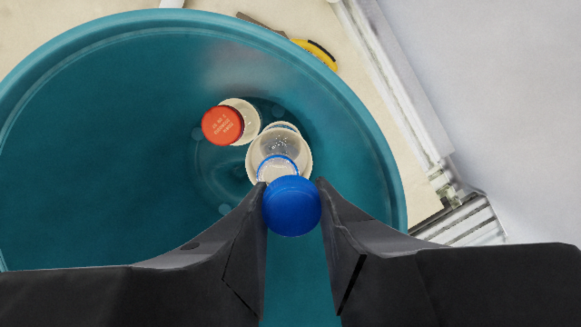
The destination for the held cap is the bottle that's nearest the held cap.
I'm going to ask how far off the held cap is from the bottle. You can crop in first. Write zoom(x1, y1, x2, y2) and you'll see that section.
zoom(230, 140, 330, 240)
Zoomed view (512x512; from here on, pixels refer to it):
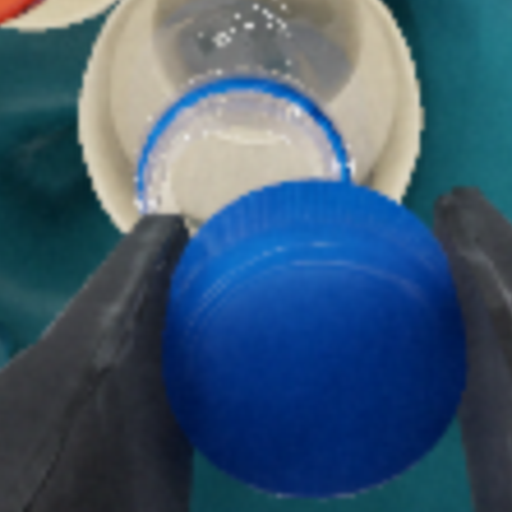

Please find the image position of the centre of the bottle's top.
[241, 208]

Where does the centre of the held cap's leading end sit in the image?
[312, 312]

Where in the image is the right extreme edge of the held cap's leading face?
[456, 313]

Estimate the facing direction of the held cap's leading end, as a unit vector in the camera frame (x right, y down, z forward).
[-0.02, -0.34, 0.94]

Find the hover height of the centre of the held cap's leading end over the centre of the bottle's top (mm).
36

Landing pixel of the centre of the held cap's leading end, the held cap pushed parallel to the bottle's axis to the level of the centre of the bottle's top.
[305, 218]

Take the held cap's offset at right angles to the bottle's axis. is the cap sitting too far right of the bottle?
yes

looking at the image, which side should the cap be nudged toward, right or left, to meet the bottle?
left

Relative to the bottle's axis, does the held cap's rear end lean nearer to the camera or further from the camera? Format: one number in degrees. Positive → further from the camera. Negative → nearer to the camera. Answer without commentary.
+8

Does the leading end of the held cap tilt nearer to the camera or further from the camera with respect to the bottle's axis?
Nearer

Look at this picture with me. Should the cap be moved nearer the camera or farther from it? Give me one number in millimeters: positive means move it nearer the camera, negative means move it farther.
+1 mm

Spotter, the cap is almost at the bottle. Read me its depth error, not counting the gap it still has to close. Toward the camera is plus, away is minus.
-1 mm
